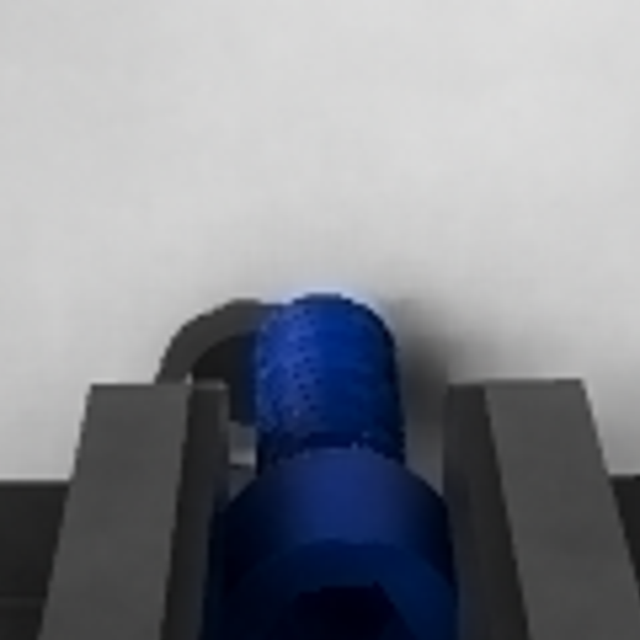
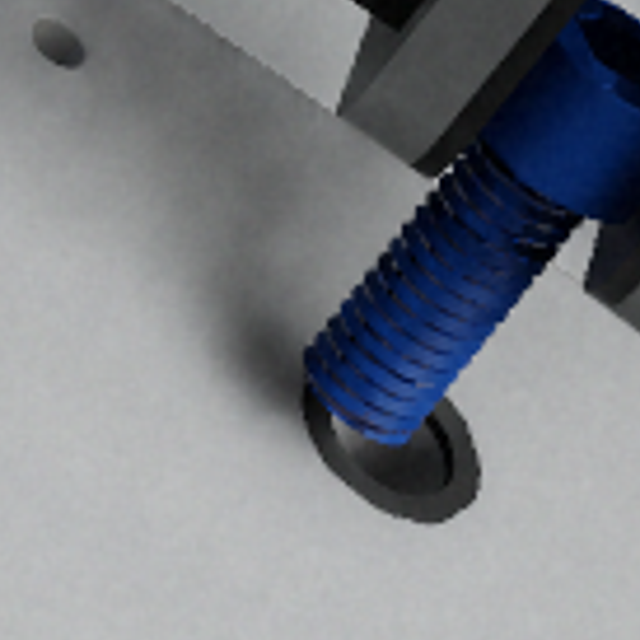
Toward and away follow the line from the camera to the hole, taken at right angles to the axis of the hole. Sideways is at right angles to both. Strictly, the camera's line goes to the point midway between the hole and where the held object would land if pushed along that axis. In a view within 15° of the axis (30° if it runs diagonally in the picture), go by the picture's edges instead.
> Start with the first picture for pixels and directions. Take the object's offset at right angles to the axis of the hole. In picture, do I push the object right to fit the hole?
No

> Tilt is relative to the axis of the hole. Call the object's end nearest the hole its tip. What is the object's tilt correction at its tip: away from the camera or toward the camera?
The tip needs 15.6° away from the camera.

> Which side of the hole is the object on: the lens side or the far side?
the lens side

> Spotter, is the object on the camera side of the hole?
Yes

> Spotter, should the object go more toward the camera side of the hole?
No
